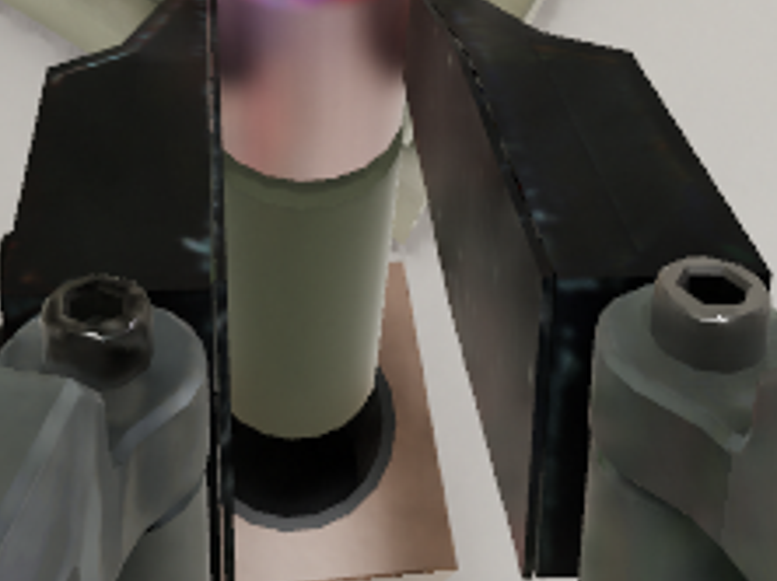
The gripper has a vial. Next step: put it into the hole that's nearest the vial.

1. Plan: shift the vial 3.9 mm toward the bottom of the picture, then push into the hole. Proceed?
Not yet. Swing the vial's back end 15° toward the bottom of the picture, pivoting on its leading end. Then make that move, and slide it straight in.
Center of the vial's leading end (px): [292, 367]
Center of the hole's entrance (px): [288, 416]
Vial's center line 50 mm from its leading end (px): [302, 102]
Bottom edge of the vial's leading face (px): [295, 445]
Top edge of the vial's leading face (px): [288, 297]
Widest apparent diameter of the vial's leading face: 160 px
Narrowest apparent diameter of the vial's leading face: 145 px
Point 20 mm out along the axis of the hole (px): [297, 376]
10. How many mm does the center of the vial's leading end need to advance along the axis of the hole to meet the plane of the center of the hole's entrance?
Hard to tell from nearly end-on: roughly 0 to 12 mm. A look from the side would help.
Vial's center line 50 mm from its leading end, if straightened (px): [321, 229]
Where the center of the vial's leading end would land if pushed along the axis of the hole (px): [288, 384]
